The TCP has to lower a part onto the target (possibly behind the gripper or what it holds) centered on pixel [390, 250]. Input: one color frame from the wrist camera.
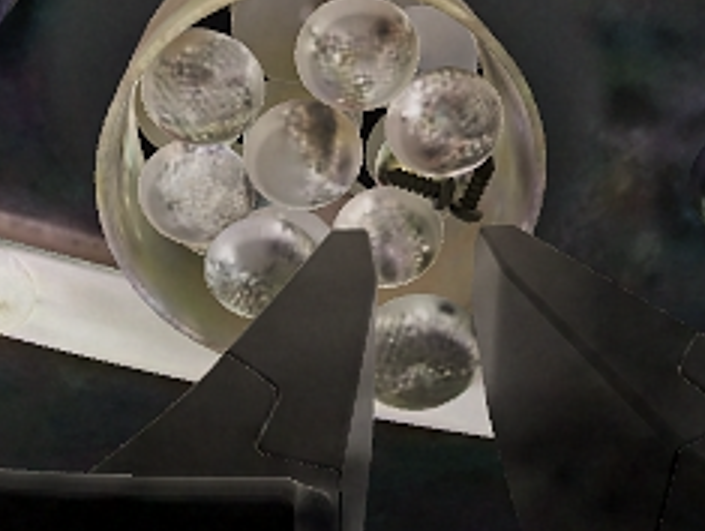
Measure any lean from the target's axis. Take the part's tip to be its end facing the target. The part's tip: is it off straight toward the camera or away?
Away, by 4.3°.
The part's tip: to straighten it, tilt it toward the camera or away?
Toward, by 4.3°.
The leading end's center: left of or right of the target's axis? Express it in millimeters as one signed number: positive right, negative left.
0
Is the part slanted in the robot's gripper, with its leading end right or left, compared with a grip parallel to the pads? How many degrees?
right, 1.0°
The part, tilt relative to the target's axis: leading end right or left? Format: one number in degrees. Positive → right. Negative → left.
2.6
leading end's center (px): (417, 349)
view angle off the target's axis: 32.8°
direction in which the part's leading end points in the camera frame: [0.03, -0.30, 0.95]
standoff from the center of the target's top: 22 mm
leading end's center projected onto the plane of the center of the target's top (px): (393, 251)
